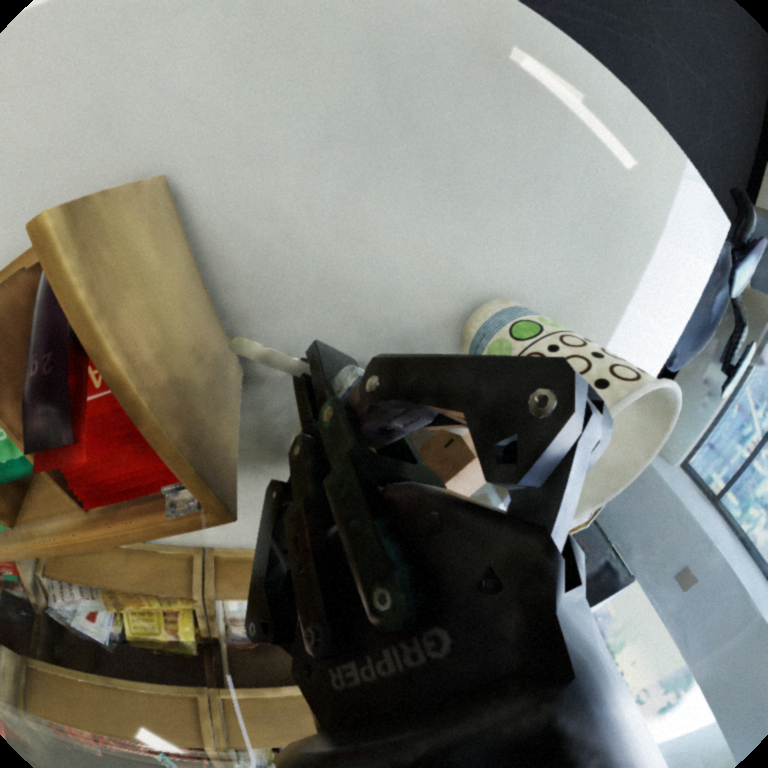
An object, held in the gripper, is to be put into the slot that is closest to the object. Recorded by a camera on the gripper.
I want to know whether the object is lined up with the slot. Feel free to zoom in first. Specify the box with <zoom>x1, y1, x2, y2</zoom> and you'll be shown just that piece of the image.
<zoom>420, 380, 520, 480</zoom>
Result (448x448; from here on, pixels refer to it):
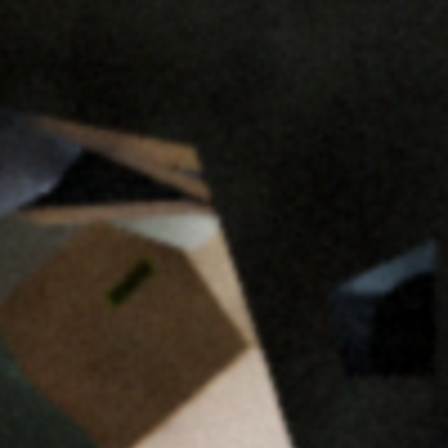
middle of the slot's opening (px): [130, 283]
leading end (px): [210, 232]
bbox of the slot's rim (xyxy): [106, 258, 154, 308]
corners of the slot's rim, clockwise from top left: [106, 294], [145, 258], [154, 271], [114, 308]
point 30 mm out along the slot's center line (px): [3, 245]
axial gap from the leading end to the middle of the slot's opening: 0.001 m
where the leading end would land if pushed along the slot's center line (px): [215, 234]
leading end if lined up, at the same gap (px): [125, 282]

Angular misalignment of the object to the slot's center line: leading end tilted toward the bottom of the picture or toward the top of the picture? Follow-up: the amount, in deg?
0°

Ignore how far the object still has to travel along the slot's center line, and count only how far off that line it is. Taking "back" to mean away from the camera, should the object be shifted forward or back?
back

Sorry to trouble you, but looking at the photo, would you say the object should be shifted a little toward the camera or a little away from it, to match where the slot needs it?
away

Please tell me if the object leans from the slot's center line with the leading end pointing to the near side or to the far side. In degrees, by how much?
Can't tell exactly from this view: somewhere between 22° to the near side and 6° to the far side. I'd look again from closer, or from another side.
